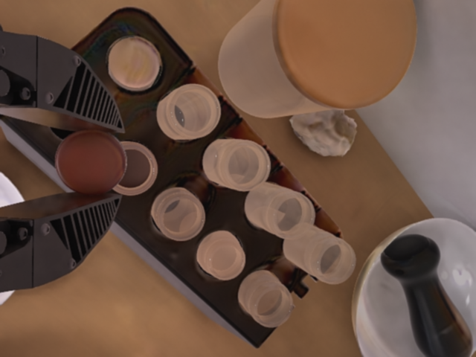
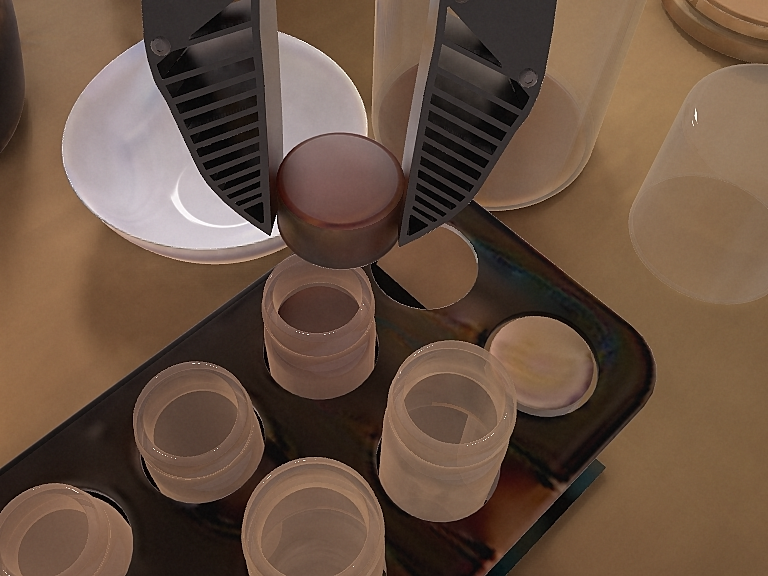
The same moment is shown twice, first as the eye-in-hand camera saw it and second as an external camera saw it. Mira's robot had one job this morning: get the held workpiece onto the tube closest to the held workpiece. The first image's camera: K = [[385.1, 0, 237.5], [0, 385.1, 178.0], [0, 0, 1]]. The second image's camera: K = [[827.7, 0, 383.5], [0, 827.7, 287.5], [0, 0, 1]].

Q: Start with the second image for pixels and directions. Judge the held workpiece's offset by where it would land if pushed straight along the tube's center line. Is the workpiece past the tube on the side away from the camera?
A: Yes
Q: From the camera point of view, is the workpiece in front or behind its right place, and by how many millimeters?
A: Behind, 17.3 mm
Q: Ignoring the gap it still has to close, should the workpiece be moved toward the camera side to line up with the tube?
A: Yes
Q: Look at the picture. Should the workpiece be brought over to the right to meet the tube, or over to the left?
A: left
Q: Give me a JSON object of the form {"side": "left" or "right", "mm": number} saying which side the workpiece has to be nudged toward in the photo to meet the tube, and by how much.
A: {"side": "left", "mm": 6.2}
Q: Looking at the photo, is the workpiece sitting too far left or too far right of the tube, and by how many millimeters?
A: Too far right, 6.2 mm
